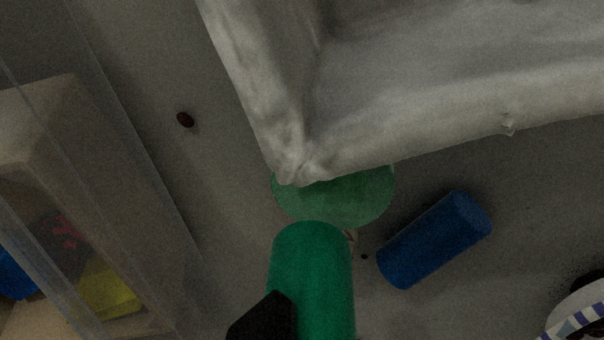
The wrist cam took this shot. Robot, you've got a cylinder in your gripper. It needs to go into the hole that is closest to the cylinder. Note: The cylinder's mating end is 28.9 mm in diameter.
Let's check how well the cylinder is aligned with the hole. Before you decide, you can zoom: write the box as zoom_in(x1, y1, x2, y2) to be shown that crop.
zoom_in(150, 20, 470, 340)
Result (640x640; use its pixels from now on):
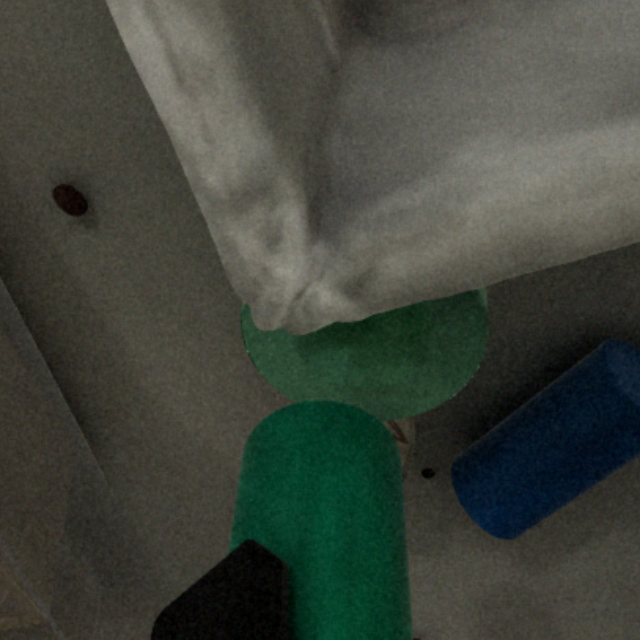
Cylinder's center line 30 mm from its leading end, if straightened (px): [302, 603]
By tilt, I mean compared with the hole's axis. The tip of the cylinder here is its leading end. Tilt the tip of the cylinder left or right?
Right
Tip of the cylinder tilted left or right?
Left
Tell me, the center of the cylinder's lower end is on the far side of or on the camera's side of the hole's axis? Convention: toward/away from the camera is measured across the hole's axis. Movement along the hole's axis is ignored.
Far side
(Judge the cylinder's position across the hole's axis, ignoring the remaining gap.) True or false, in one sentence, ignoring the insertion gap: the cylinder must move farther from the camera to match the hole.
False, it must not move farther from the camera.
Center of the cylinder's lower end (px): [321, 462]
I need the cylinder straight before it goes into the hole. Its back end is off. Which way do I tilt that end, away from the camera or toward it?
Away from the camera.
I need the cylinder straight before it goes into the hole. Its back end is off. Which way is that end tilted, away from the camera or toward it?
Toward the camera.
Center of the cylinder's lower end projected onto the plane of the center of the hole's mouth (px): [337, 340]
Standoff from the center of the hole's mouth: 34.4 mm
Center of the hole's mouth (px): [362, 334]
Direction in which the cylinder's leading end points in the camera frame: [0.04, -0.51, 0.86]
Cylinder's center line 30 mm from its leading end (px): [317, 589]
